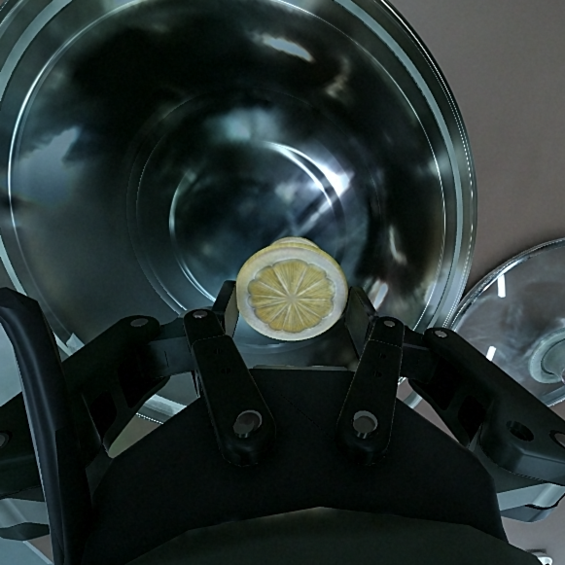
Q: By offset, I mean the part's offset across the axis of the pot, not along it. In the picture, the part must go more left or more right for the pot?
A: More left

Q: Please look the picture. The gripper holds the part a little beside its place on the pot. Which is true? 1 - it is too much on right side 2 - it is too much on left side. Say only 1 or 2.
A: 1

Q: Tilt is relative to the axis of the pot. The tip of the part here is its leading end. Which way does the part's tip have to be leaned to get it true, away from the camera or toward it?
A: Away

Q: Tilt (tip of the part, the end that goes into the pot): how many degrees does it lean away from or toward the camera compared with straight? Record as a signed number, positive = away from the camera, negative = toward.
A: -9°

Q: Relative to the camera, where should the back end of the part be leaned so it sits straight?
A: Toward the camera

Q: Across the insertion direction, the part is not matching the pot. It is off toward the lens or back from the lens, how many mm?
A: Back from the lens, 5.0 mm.

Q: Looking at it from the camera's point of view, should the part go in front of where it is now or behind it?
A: front
